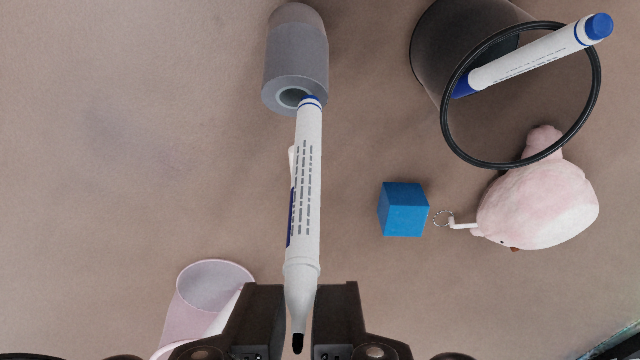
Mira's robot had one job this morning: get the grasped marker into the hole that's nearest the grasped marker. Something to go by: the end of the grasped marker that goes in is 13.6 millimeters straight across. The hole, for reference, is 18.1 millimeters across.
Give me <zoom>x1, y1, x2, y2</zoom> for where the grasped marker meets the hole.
<zoom>230, 10, 390, 170</zoom>
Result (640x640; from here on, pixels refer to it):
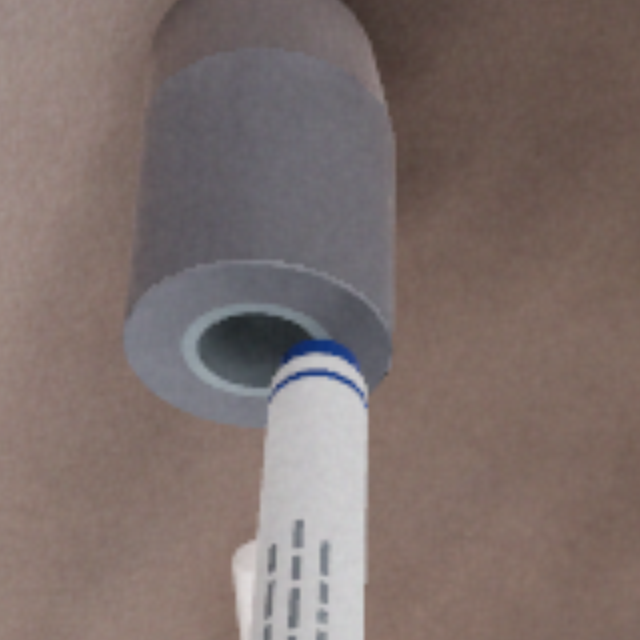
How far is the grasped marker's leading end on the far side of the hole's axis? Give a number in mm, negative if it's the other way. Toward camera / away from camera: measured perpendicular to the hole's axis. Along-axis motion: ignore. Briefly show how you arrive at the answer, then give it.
Leading end at (319, 369), hole at (258, 351)
Gap along the axis ≈ 10.8 mm
Pushed straight in, it lands at (321, 307)
Its miss has a component of 46.8 px nearer to the camera
Scale that way ≈ 4.28 px/mm
Offset = 46.8 / 4.28 = 10.9 mm
Final answer: -10.9
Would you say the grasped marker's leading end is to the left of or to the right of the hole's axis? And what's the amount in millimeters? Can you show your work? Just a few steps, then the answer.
Leading end at (319, 369), hole at (258, 351)
Gap along the axis ≈ 10.8 mm
Pushed straight in, it lands at (321, 307)
Its miss has a component of 61.7 px to the right
Scale that way ≈ 6.87 px/mm
Offset = 61.7 / 6.87 = 9.0 mm
Final answer: right, 9.0 mm
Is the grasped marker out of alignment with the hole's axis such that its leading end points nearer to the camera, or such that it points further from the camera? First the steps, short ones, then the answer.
Leading end at (319, 369)
30 mm back along its center line: (312, 515)
If it were straight, that would be at (314, 553)
The difference has a component of 31.3 px nearer to the camera
At about 3.98 px/mm, that's 31.3 / 3.98 = 7.9 mm
Its back end leans asin(7.9 / 30) = 15° that way, so its leading end points further from the camera
Final answer: further
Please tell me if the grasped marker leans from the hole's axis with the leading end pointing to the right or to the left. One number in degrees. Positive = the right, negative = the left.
1
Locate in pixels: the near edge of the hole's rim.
(258, 313)
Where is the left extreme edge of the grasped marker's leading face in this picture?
(279, 367)
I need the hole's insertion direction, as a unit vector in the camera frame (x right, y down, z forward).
[0.01, -0.89, 0.45]
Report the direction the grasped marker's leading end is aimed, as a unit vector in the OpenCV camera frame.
[0.02, -0.74, 0.67]
